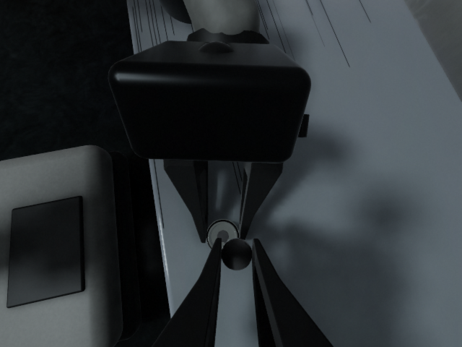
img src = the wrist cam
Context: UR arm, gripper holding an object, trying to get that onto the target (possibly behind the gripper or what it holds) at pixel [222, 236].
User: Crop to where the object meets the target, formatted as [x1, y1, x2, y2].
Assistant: [180, 190, 280, 290]
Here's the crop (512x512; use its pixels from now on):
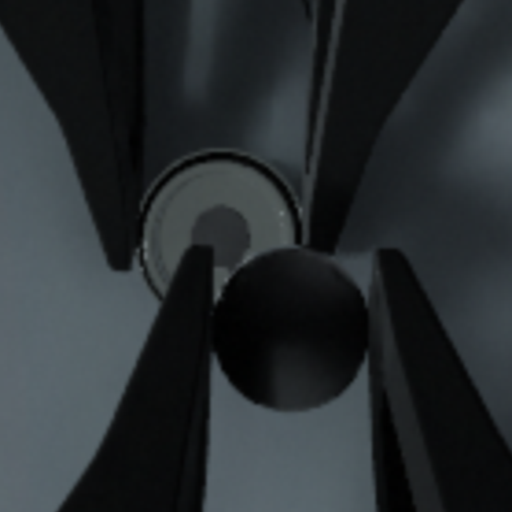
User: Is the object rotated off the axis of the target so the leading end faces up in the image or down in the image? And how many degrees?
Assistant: Unclear from this view: somewhere between 39.0 degrees up and 3.0 degrees down. I'd look again from closer, or from another side.
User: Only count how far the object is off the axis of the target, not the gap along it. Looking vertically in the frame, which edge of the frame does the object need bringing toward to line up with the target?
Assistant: The top edge
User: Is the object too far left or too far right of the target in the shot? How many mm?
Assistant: Right, 10.3 mm
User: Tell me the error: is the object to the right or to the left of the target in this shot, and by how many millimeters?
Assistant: To the right, 10.3 millimeters
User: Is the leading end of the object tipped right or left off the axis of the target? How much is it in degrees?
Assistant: Unclear from this view: somewhere between 36.0 degrees left and 9.0 degrees right. A closer look or another angle would help.
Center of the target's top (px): (218, 240)
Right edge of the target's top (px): (295, 240)
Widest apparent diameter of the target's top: 162 px
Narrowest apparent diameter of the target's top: 152 px
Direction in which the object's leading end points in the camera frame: [-0.01, 0.11, 0.99]
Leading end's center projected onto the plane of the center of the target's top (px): (281, 288)
